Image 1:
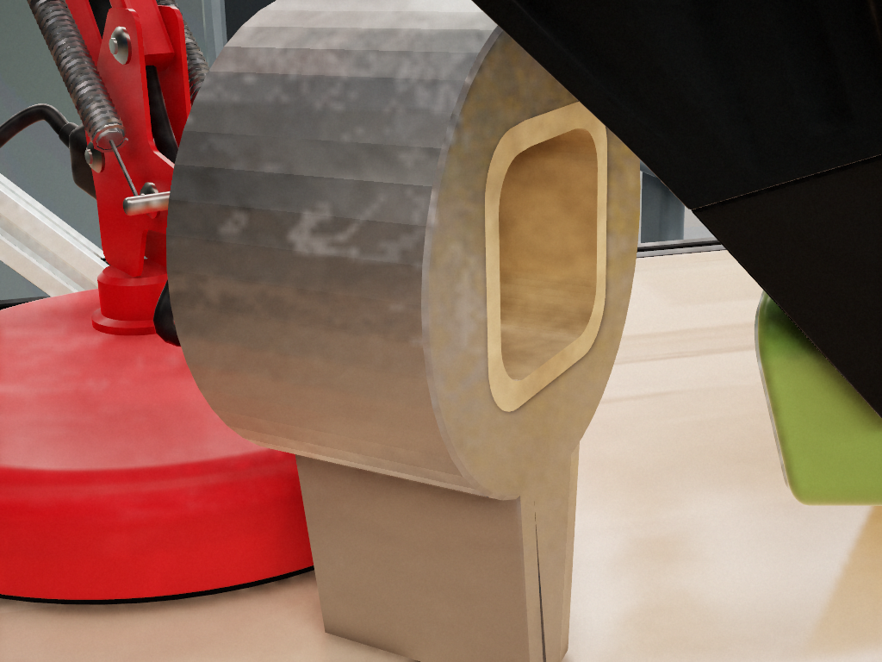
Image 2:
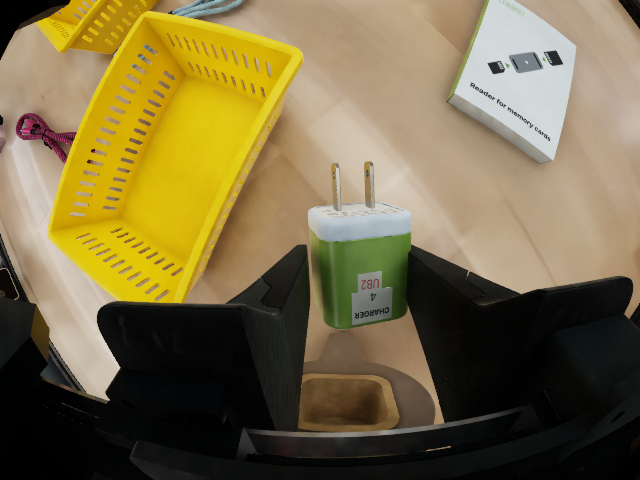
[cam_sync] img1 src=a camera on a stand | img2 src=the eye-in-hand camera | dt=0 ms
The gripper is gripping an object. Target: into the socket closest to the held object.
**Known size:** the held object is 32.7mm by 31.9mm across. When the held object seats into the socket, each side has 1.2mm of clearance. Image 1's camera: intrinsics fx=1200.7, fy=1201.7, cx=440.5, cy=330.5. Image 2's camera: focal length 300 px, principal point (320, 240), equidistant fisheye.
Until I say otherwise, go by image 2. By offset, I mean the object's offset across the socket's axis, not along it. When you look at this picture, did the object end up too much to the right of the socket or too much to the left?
right
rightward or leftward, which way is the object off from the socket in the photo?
rightward
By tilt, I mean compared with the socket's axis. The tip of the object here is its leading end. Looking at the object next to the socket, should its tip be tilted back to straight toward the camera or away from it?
Its tip should be tilted back toward the camera.
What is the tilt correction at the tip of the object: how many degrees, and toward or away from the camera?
11° toward the camera
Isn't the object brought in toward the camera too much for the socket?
No
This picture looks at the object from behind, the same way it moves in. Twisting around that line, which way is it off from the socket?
Counterclockwise.
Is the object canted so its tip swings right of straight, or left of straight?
Right
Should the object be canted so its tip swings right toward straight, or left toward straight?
Left
